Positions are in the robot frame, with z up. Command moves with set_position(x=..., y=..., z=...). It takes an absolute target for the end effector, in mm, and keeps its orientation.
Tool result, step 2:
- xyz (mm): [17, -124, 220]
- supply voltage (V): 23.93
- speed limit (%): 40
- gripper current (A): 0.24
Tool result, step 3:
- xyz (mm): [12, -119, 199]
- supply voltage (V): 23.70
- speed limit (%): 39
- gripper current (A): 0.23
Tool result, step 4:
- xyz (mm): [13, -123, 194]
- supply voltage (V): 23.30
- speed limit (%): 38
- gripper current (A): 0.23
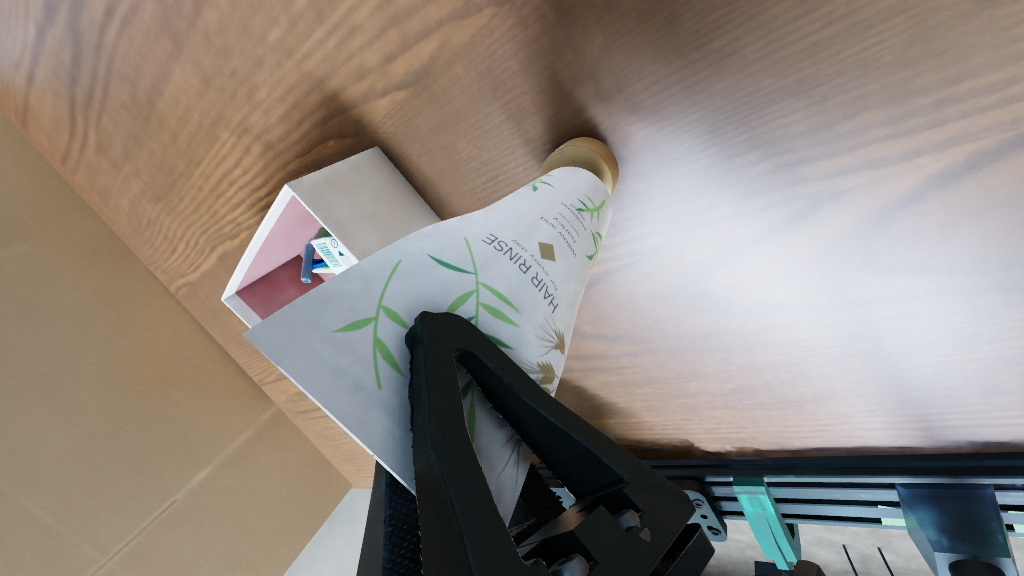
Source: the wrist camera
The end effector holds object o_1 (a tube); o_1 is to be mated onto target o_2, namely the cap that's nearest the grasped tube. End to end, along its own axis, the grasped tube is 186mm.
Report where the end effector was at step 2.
[17, -124, 220]
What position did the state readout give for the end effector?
[13, -123, 194]
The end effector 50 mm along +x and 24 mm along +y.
set_position(x=63, y=-99, z=194)
